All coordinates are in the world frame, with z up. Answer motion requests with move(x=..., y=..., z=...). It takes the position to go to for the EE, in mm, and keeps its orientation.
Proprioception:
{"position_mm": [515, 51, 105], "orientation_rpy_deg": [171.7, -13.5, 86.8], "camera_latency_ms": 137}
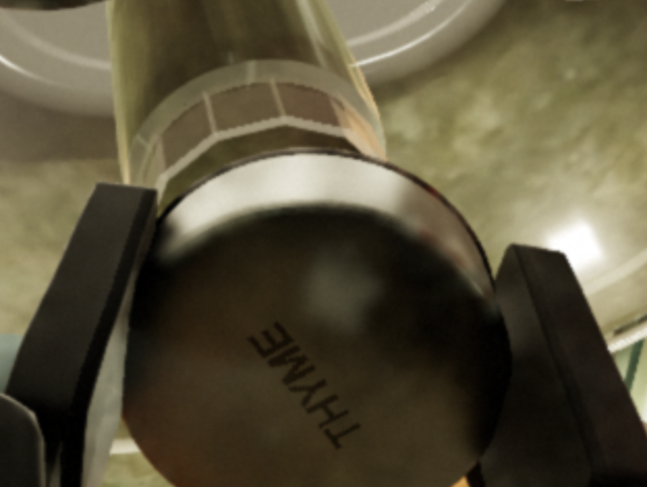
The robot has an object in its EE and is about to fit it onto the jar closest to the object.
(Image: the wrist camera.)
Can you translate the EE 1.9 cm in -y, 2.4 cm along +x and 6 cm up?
move(x=539, y=32, z=165)
